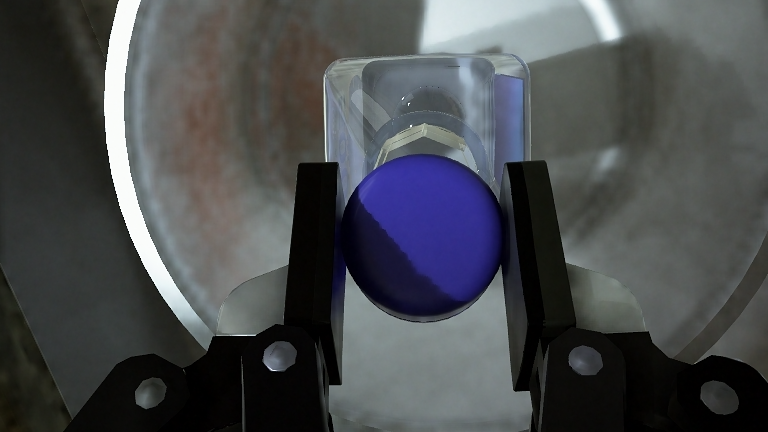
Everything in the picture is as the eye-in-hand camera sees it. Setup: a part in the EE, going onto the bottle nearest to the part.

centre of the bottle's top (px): (424, 188)
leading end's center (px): (422, 247)
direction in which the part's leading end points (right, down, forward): [0.05, 0.18, 0.98]
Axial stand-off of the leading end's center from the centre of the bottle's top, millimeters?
Unclear from nearly end-on: probably 0 to 17 mm. A look from the side would help.
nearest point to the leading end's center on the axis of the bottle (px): (423, 197)
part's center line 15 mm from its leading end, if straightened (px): (421, 267)
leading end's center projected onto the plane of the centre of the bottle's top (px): (423, 235)
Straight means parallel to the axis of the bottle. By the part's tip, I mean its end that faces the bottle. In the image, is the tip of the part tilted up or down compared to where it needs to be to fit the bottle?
down
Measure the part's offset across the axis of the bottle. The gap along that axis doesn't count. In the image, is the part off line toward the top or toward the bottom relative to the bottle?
Toward the bottom
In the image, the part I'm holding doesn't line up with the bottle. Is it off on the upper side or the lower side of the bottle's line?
lower
